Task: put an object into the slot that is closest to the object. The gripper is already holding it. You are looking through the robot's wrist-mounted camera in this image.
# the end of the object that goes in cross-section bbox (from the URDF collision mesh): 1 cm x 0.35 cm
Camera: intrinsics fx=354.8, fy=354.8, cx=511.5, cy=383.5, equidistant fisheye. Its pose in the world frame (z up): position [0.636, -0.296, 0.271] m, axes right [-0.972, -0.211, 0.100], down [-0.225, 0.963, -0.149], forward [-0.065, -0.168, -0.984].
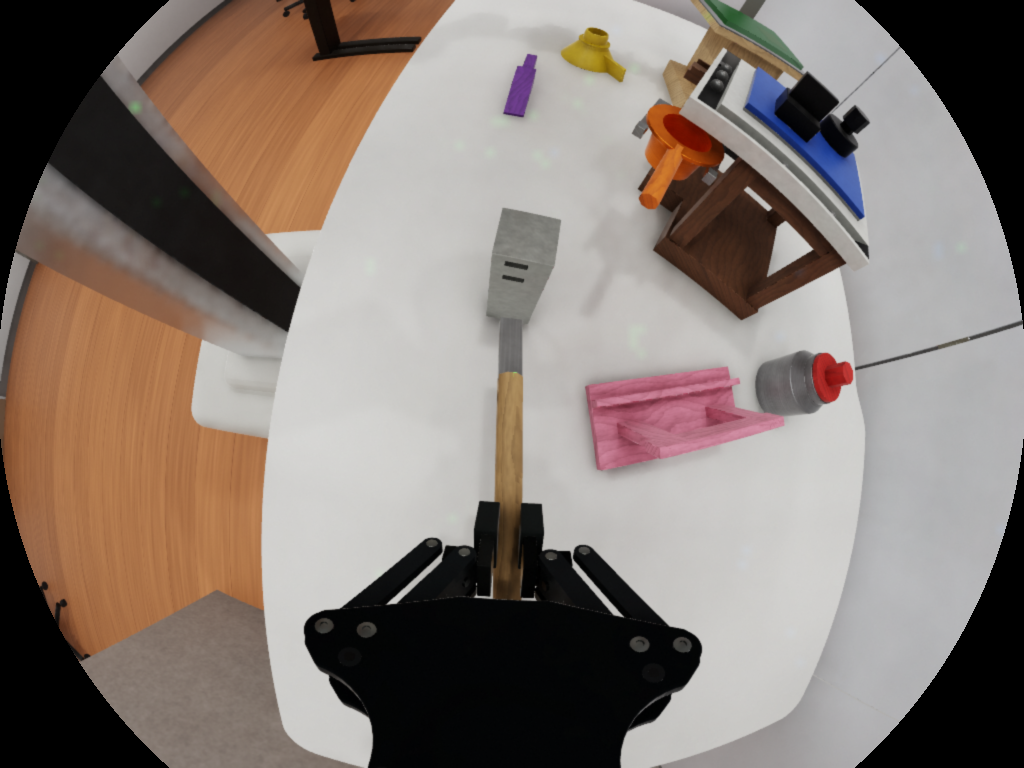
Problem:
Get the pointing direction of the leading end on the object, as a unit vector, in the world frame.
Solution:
[0.17, -0.96, -0.24]

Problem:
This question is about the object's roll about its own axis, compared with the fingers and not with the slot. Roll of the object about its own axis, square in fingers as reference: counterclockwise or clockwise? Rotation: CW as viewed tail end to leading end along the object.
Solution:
clockwise

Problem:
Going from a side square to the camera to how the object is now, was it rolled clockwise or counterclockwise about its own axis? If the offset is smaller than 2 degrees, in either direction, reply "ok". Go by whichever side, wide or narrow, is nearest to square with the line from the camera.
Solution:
clockwise

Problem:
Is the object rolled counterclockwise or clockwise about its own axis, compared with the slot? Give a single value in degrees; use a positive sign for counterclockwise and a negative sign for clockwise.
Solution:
-4

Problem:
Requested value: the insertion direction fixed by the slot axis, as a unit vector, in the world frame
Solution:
[0.04, -1.00, 0.00]

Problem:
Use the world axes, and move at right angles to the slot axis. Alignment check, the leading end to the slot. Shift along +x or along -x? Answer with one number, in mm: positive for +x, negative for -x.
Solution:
+2.3

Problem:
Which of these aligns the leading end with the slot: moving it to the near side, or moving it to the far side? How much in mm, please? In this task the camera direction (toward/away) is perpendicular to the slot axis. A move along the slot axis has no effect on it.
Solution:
0.7 mm to the far side

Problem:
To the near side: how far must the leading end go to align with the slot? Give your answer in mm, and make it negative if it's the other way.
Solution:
-0.7

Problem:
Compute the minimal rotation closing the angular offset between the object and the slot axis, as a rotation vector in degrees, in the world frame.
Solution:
[-14, -1, -8]

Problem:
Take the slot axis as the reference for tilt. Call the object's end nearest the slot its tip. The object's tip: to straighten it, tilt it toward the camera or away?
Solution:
Toward, by 14°.

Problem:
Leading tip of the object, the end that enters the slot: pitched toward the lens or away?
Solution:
Away

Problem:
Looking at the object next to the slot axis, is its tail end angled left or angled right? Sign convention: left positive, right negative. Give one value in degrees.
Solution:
-8

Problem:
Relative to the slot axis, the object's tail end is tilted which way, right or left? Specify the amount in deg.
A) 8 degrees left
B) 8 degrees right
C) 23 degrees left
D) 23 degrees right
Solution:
B

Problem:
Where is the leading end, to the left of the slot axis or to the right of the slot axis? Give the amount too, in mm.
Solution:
2.3 mm right

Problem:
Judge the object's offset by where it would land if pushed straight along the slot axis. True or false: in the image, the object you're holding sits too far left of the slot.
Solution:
False

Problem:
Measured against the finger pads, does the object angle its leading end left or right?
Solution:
left
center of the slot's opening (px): [516, 265]
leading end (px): [510, 320]
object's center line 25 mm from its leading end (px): [510, 370]
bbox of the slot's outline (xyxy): [504, 260, 528, 270]
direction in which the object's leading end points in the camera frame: [0.01, -0.92, 0.38]
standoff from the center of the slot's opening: 28.5 mm
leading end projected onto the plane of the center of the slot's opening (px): [521, 265]
